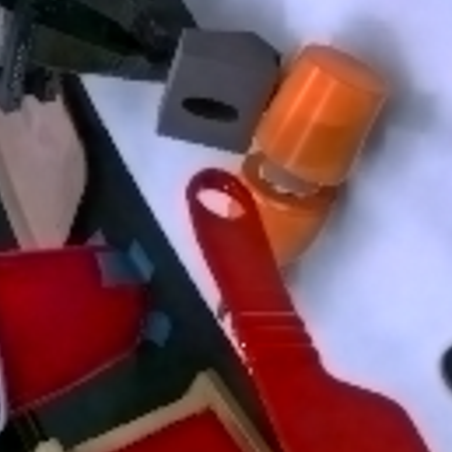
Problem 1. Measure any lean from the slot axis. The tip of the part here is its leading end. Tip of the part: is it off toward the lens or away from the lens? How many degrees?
Toward the lens, 3°

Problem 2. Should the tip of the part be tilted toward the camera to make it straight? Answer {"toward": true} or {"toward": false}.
{"toward": false}

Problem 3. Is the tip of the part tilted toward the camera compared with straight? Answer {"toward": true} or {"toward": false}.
{"toward": true}

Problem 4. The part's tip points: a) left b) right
a

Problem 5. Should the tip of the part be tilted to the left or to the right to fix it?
The tip should be tilted to the right.

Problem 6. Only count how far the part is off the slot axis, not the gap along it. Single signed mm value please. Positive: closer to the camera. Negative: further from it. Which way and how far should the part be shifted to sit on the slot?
-3

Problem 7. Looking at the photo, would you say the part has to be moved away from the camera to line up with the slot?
Yes

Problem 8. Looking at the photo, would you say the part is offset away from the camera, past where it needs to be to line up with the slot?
No
